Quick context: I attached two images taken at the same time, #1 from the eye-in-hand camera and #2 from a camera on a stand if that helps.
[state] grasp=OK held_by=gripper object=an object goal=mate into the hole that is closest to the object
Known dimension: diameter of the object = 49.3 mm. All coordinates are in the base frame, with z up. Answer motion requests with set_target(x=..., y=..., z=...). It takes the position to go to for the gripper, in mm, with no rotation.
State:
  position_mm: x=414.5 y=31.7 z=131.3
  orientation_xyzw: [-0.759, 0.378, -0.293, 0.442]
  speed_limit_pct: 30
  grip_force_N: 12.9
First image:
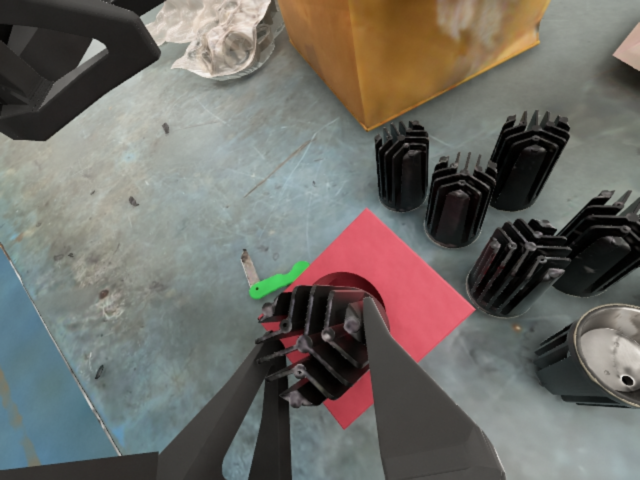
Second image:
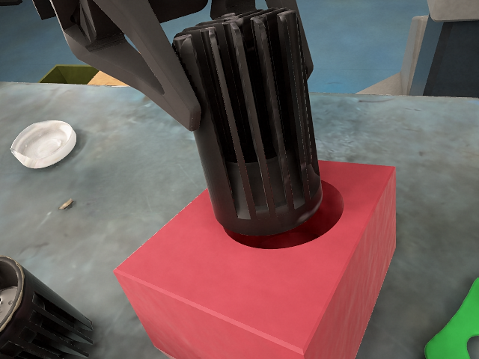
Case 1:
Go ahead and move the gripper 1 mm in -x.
set_target(x=413.5, y=31.7, z=131.3)
